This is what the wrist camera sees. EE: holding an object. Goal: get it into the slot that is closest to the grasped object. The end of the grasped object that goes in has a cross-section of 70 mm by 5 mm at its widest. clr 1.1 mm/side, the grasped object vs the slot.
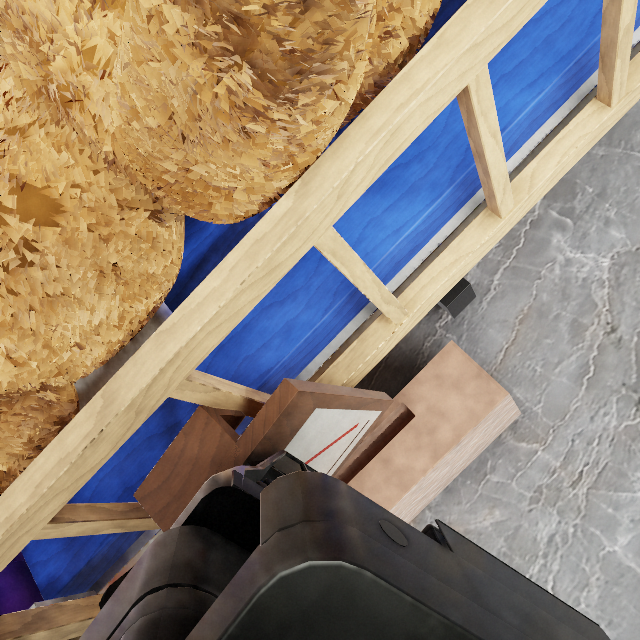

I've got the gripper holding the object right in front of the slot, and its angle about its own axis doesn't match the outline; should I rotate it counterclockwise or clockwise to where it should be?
Rotate it 6° clockwise.
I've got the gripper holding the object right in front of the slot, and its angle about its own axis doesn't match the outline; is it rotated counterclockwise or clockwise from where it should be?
It's rotated 6° counterclockwise from where it should be.
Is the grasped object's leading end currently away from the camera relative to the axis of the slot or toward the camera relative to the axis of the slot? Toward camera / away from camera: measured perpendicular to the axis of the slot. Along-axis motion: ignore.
Away
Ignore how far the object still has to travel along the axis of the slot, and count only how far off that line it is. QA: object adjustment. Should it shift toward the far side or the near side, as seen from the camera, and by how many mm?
Near side, 2.0 mm
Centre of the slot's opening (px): (341, 476)
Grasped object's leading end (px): (331, 469)
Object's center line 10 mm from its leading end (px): (321, 471)
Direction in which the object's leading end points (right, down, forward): [0.38, 0.15, 0.91]
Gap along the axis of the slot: 5.7 mm
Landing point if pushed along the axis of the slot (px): (336, 470)
